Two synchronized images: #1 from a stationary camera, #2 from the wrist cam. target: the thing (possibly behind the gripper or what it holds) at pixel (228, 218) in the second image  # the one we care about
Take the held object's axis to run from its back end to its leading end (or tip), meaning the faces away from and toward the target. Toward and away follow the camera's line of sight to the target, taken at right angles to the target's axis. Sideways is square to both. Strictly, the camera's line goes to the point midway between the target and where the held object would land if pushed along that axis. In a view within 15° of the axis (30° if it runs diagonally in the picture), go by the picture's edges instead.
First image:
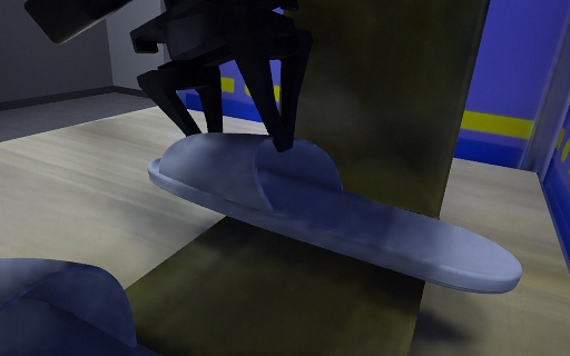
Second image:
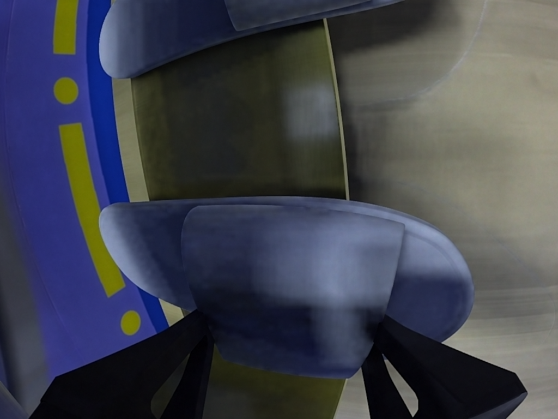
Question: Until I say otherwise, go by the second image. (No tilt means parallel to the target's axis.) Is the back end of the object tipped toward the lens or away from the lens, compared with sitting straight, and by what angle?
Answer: Away from the lens, 7°
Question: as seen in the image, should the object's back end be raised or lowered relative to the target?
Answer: it should be raised.
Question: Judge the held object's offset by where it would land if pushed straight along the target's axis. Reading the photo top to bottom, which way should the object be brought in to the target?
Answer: Toward the top
